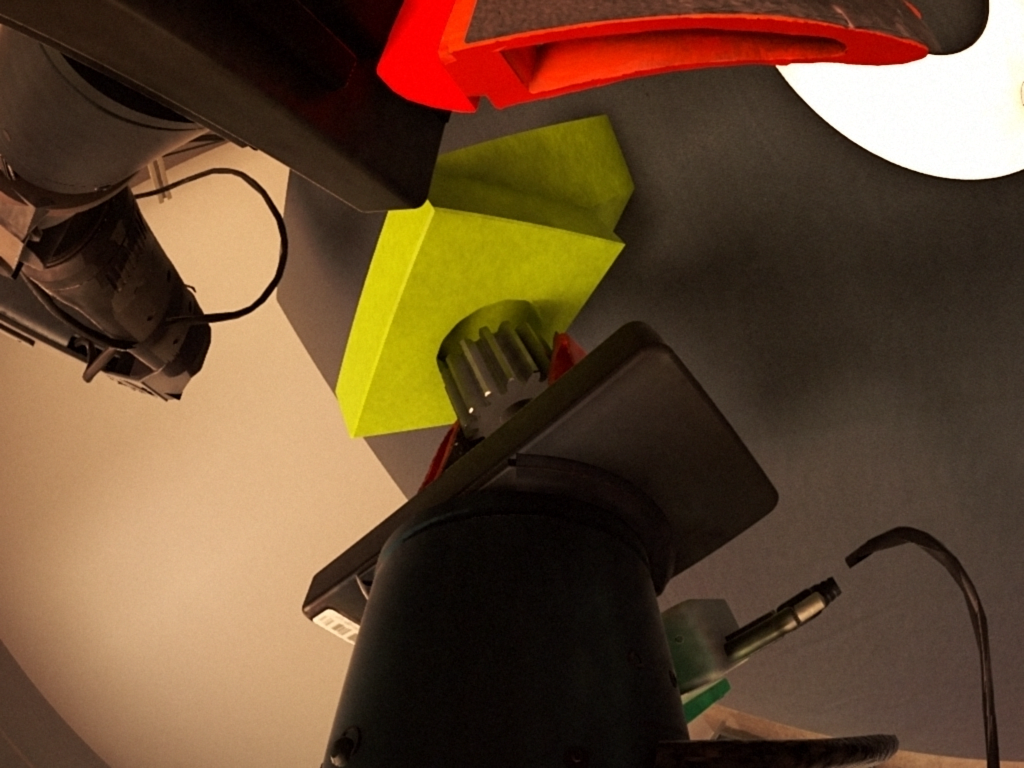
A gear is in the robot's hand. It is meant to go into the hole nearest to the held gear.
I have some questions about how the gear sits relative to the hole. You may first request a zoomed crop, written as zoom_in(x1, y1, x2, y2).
zoom_in(350, 220, 600, 470)
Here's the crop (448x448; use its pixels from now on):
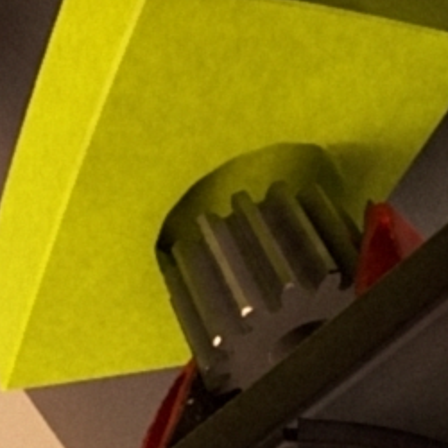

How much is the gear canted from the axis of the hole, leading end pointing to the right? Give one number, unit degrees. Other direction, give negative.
2

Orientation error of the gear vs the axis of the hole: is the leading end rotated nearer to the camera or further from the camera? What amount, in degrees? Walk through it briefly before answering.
If it were straight, the gear would be seen about 58° from end-on
It's seen about 52° from end-on
Its tail end leans 58 - 52 = 6° nearer to the camera, so its leading end points further from the camera
Answer: further, 6°

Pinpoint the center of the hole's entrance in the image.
(253, 221)

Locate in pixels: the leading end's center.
(257, 254)

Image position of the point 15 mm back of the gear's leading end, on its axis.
(284, 306)

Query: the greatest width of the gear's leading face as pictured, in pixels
196 px

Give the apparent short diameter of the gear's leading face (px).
121 px

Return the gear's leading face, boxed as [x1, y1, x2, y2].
[163, 179, 346, 320]

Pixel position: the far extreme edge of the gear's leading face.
(285, 301)

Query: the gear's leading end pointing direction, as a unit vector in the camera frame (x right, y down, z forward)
[-0.39, -0.73, 0.56]

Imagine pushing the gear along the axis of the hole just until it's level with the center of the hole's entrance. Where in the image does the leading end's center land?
(240, 226)

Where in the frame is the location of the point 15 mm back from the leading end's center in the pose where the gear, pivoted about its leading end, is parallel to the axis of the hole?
(289, 308)

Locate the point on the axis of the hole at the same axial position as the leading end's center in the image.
(269, 249)
